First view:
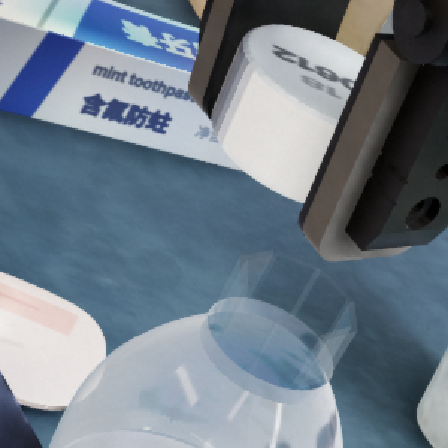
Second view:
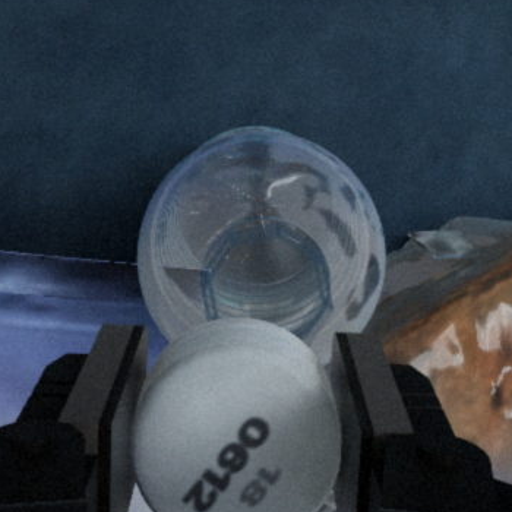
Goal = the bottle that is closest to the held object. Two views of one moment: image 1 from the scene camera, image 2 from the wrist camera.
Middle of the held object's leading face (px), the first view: [294, 157]
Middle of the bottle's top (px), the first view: [299, 293]
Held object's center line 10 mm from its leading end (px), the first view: [318, 107]
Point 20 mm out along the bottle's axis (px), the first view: [349, 206]
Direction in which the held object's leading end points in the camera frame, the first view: [-0.45, 0.68, 0.58]
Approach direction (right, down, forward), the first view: [-0.49, 0.68, 0.54]
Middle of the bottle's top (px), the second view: [267, 296]
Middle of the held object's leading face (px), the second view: [237, 409]
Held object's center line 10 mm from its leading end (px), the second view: [236, 434]
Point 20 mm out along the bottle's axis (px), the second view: [270, 321]
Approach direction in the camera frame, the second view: [-0.04, -0.03, 1.00]
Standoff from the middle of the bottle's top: 25.7 mm
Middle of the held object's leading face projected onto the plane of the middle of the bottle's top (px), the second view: [237, 364]
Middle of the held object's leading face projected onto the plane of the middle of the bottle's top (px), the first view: [232, 274]

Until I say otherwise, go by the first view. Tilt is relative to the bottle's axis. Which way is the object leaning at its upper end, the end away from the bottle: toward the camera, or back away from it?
Toward the camera

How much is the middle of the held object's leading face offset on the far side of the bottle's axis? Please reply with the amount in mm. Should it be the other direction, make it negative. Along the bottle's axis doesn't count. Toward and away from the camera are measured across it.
-6.3

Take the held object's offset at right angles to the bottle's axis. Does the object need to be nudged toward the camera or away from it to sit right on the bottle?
Away from it

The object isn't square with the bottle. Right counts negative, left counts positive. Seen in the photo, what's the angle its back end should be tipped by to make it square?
-2.3°

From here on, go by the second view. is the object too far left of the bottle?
yes

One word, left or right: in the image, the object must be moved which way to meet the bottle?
right
